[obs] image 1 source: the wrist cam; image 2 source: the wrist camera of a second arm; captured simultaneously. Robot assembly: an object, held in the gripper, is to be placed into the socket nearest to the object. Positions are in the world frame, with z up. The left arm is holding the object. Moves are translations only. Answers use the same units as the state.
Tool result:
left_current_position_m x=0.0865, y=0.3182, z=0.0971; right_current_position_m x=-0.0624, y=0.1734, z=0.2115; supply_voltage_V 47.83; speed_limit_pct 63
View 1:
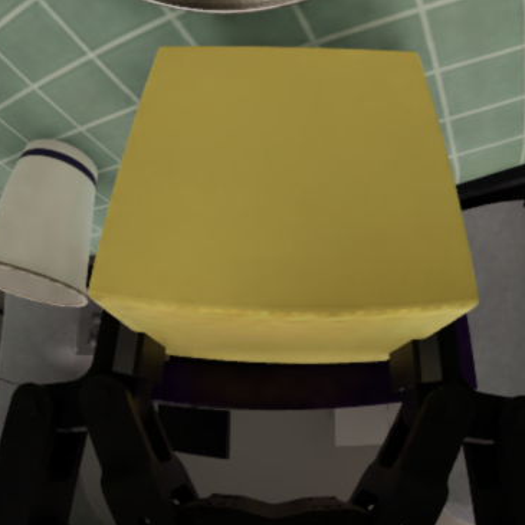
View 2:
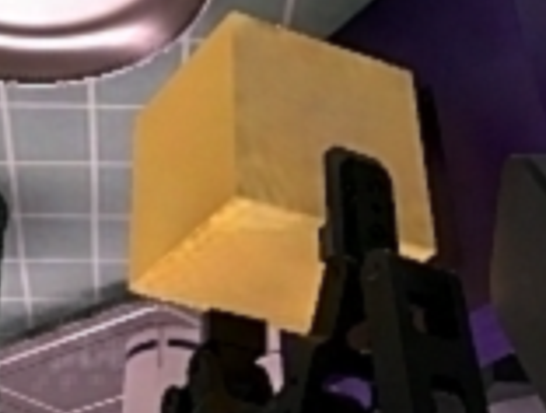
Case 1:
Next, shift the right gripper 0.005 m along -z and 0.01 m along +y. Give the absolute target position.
x=-0.0624, y=0.1834, z=0.2065
